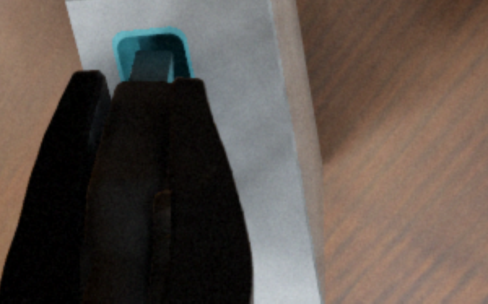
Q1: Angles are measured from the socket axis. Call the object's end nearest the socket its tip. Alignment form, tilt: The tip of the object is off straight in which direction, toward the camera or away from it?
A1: The tip is off straight by 11° away from the camera.
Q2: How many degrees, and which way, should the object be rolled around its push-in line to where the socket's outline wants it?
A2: 9° counterclockwise.
